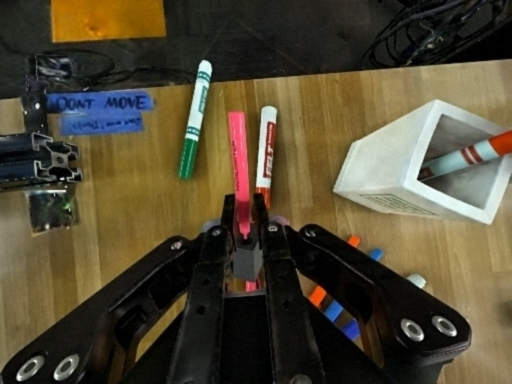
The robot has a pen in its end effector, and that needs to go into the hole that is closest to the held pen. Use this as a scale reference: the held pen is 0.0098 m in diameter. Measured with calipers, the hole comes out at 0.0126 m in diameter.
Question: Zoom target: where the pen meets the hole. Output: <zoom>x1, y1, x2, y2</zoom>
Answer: <zoom>210, 170, 310, 270</zoom>
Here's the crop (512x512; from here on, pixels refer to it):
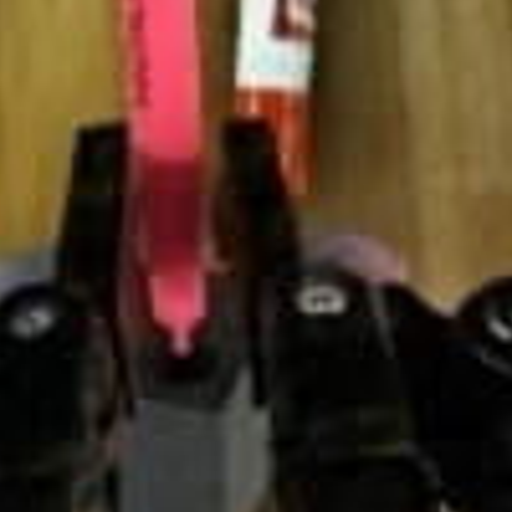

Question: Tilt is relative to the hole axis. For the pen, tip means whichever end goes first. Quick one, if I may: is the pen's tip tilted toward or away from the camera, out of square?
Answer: Away
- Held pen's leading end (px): (182, 352)
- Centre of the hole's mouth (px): (181, 361)
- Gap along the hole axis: 2 mm
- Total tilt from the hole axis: 9°
